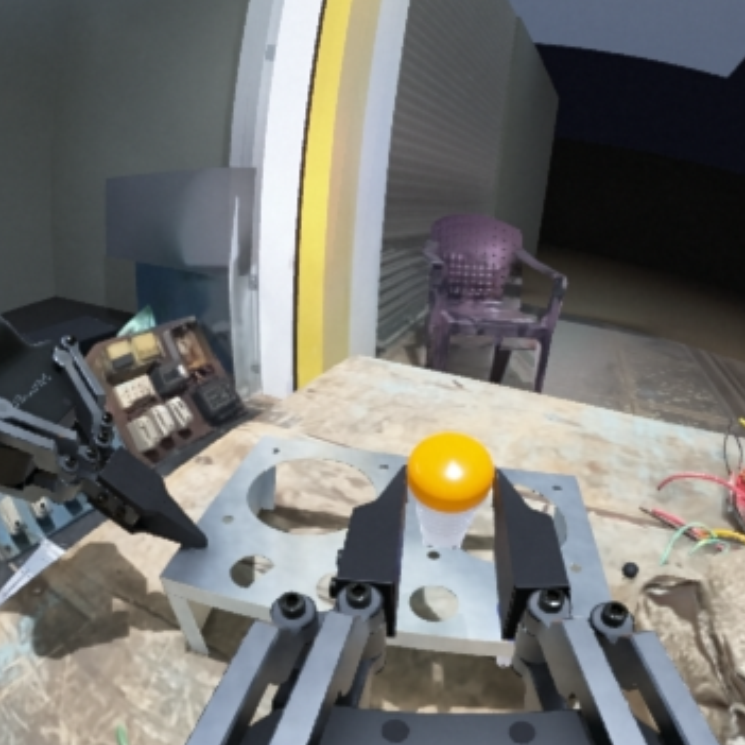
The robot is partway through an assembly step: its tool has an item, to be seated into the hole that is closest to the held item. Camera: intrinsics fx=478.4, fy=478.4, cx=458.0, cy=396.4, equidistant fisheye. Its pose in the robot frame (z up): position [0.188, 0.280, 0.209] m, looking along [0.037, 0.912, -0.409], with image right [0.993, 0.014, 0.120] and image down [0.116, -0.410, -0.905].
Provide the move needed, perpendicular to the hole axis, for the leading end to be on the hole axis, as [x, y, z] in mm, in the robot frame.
[0.2, -4.0, 0.0]

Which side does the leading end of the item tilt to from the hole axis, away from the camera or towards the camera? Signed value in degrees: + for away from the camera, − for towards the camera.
20

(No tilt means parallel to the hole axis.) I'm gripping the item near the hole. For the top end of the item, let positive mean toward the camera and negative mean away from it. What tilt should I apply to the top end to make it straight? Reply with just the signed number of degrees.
-20

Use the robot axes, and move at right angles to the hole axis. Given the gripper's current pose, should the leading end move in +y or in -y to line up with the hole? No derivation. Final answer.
-y

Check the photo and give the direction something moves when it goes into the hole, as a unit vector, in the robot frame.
[0.00, 0.00, -1.00]

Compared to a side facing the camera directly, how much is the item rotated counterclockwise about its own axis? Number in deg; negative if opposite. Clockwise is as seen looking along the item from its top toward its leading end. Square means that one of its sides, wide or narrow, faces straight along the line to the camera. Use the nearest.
5

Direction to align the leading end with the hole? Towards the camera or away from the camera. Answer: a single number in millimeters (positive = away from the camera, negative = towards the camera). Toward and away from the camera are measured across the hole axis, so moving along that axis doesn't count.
-4.0

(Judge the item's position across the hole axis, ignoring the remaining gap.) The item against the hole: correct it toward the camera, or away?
toward the camera
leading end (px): (442, 537)
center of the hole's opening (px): (433, 602)
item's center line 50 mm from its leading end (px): (451, 459)
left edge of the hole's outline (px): (408, 599)
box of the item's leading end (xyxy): [423, 523, 460, 551]
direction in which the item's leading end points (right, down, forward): [-0.09, 0.71, 0.70]
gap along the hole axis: 35.1 mm
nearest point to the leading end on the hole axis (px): (442, 544)
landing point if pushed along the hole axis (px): (434, 596)
